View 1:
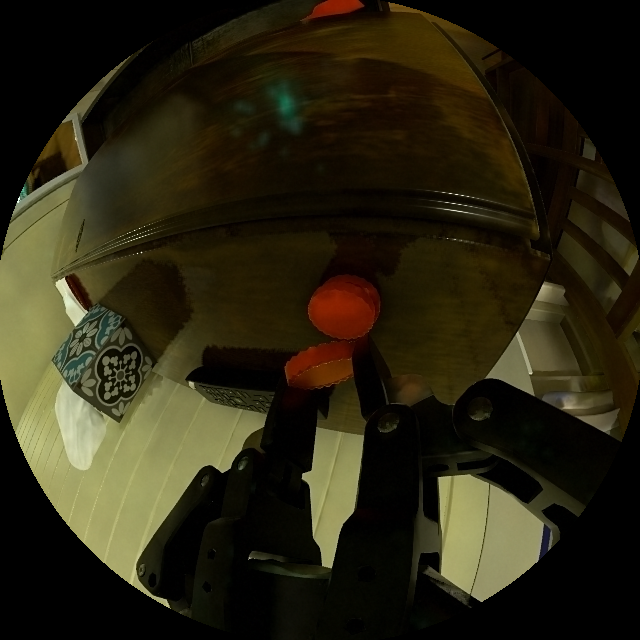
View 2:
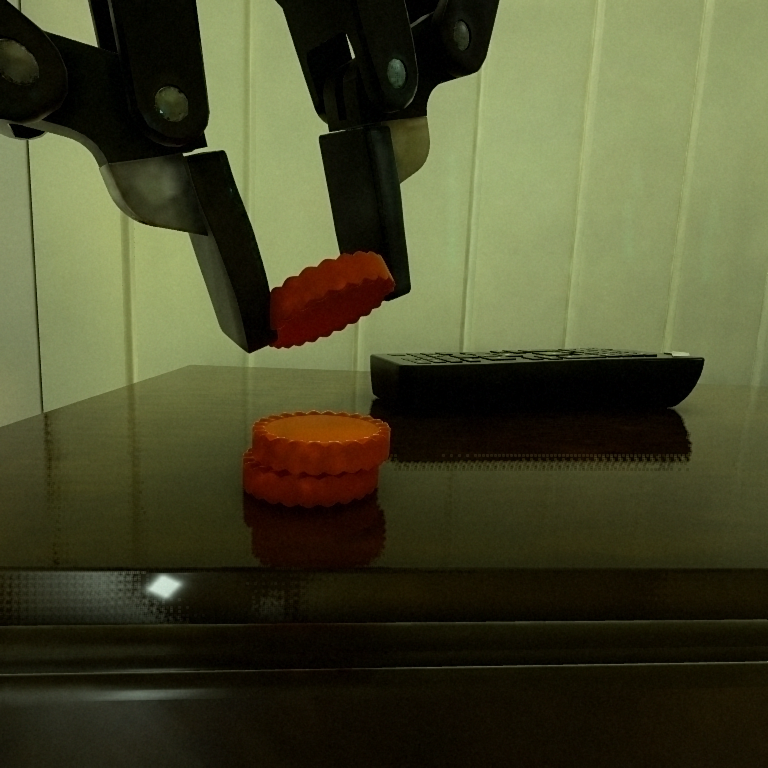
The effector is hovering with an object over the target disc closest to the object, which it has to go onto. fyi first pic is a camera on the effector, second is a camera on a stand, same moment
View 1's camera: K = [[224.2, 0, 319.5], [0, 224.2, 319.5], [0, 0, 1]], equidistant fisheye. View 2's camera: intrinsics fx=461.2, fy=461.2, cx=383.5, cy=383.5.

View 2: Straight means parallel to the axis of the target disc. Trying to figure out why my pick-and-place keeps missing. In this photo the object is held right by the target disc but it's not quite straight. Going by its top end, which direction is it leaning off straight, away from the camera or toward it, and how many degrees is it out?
Away from the camera, 18°

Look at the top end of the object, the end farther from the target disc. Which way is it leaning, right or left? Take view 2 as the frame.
Left

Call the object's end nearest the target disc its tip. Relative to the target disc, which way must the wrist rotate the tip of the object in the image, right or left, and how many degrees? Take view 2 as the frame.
Left, 27 degrees

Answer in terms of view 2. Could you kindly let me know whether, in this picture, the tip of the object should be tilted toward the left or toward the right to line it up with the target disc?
The tip should be tilted toward the left.

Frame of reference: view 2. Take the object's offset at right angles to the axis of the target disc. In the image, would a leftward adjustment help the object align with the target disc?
Yes

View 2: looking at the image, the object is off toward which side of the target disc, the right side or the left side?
the right side

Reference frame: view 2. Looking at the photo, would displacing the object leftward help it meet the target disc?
Yes
